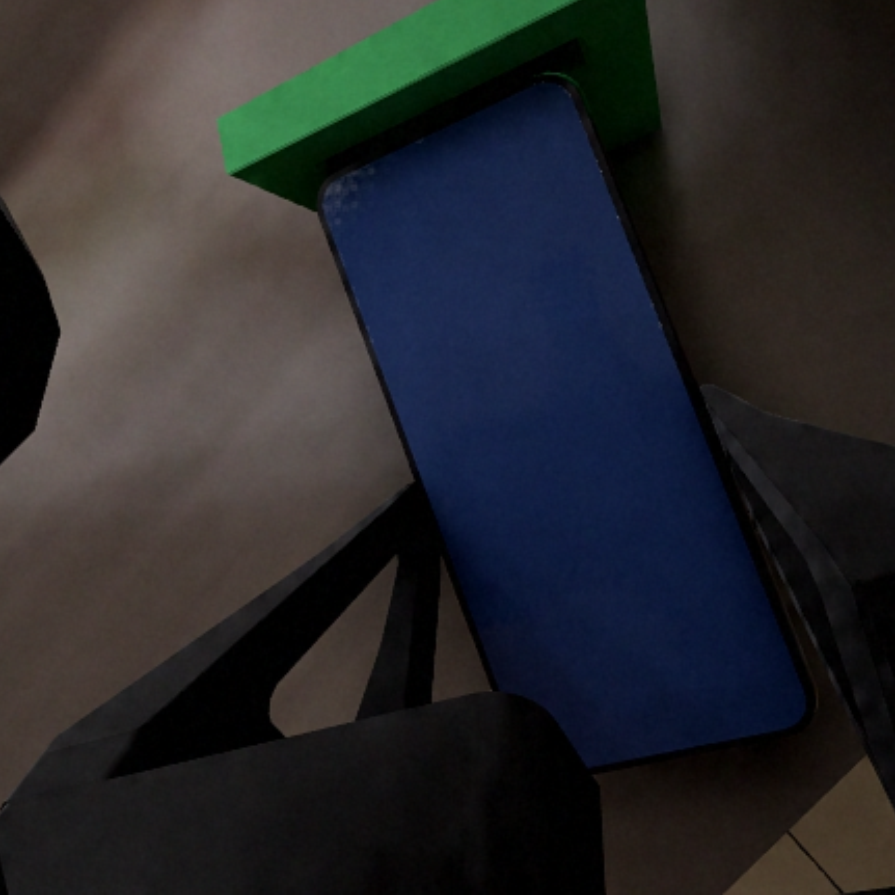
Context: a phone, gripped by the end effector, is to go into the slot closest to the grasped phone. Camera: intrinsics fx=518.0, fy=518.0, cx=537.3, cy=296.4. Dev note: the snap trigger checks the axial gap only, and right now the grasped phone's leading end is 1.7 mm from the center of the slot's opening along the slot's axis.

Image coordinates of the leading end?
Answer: (435, 126)
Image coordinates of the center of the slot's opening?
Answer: (447, 115)
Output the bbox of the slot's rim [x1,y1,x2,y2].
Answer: [312, 42, 588, 177]
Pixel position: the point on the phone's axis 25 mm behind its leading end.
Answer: (469, 218)
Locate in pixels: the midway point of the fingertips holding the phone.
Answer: (561, 456)
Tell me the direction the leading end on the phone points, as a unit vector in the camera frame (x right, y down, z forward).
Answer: [-0.35, -0.93, 0.04]
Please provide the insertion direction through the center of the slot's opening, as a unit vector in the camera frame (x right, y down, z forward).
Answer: [-0.29, -0.93, 0.23]
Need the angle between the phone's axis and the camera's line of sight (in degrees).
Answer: 67
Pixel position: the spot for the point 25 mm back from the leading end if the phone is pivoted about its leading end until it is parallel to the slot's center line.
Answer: (460, 214)
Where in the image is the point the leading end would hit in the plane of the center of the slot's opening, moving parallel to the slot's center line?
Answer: (433, 120)
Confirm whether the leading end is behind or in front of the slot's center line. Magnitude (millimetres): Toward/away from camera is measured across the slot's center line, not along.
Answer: 0.6 mm behind
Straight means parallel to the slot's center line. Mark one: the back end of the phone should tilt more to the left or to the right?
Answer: left
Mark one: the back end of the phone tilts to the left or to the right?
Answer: right
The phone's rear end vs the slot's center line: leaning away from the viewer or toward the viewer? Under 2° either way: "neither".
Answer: Away
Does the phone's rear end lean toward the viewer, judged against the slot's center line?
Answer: No
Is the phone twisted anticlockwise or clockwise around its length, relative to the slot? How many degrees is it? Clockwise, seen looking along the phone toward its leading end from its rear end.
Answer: 2° clockwise
